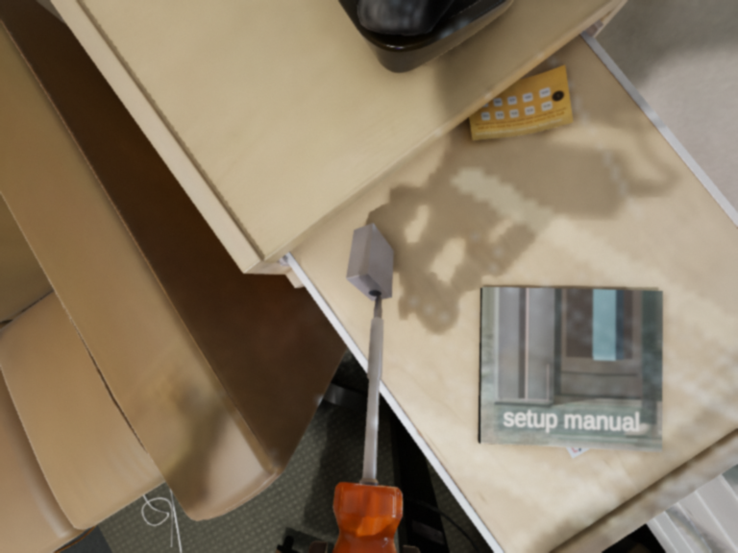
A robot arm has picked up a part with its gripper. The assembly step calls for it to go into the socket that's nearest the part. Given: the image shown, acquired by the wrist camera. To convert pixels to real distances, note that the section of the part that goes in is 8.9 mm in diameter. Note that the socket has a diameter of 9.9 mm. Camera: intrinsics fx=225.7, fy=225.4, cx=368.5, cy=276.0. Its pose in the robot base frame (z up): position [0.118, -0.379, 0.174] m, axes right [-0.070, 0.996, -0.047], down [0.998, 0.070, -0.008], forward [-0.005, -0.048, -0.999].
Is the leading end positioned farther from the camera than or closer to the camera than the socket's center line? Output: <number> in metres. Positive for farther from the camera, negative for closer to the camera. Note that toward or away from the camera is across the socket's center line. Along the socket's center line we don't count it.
0.0003

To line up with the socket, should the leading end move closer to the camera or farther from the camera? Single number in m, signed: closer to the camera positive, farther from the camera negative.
0.0003

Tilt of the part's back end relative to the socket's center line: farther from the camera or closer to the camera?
Closer

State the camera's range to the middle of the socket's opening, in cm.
17.2 cm

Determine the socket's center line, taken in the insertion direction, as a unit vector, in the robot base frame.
[-0.85, 0.00, -0.53]

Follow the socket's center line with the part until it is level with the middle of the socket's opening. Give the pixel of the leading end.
(378,293)

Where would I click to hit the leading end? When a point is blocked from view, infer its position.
(378,295)

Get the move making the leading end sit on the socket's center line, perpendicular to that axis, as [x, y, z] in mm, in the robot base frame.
[-0.2, -2.9, 0.3]

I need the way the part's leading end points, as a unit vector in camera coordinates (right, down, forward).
[0.07, -0.74, 0.66]

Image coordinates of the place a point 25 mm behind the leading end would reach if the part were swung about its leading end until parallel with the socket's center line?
(376,327)

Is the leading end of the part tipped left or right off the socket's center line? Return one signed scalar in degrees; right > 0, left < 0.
-1

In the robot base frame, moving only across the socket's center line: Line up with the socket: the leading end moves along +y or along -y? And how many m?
0.0029 m -y

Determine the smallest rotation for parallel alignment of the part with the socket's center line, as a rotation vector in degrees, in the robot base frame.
[0, 9, -1]

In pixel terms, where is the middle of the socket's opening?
(375,293)

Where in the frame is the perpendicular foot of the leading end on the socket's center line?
(374,295)

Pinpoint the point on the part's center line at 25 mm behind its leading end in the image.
(377,324)

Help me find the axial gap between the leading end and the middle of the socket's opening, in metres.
0.0015
